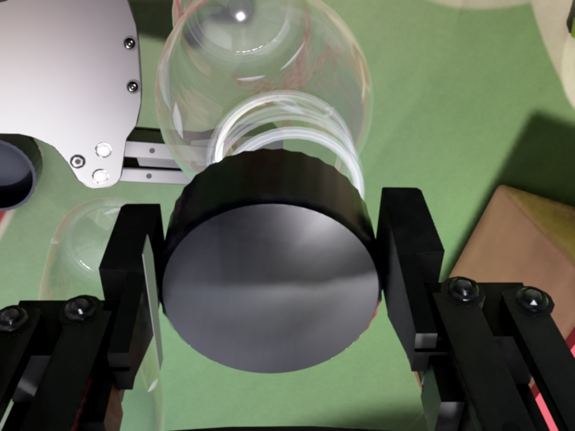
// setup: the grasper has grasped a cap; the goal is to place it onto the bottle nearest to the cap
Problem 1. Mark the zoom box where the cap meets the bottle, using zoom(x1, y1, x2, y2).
zoom(130, 90, 450, 410)
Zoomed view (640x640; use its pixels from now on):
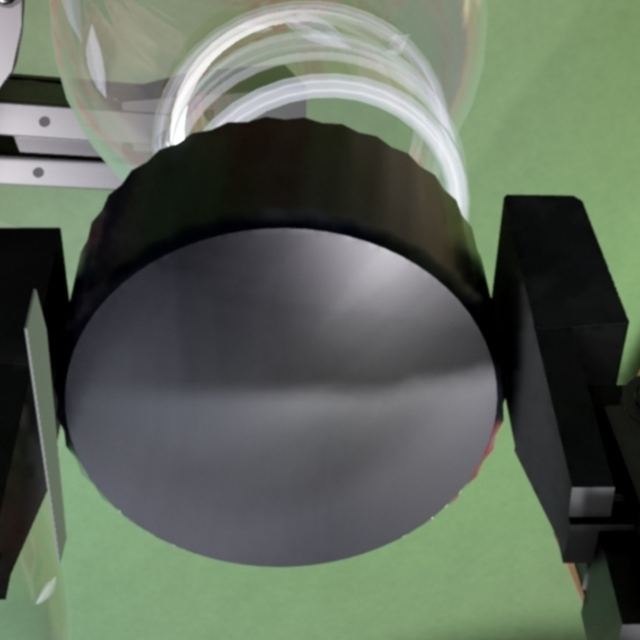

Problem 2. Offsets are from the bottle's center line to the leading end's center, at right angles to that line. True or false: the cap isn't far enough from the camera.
True

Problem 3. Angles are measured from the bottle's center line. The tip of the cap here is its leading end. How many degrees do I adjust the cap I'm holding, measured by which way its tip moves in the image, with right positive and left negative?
-6°

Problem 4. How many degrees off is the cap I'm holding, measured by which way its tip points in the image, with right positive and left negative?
6°

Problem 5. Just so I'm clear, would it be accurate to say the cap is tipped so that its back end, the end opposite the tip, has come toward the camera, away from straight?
No

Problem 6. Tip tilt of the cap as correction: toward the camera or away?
As correction, the tip should be tilted 3° away from the camera.
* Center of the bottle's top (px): (323, 221)
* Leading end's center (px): (281, 298)
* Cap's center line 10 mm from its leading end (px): (281, 358)
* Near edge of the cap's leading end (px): (233, 120)
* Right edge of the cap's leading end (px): (482, 262)
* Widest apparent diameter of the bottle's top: 302 px
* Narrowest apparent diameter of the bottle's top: 266 px
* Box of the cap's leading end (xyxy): [76, 117, 482, 452]
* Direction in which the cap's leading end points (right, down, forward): [-0.03, -0.53, 0.84]
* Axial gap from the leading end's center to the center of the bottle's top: 16.2 mm
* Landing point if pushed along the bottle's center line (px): (266, 223)
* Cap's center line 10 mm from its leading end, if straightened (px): (292, 352)
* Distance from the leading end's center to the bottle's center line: 6.4 mm
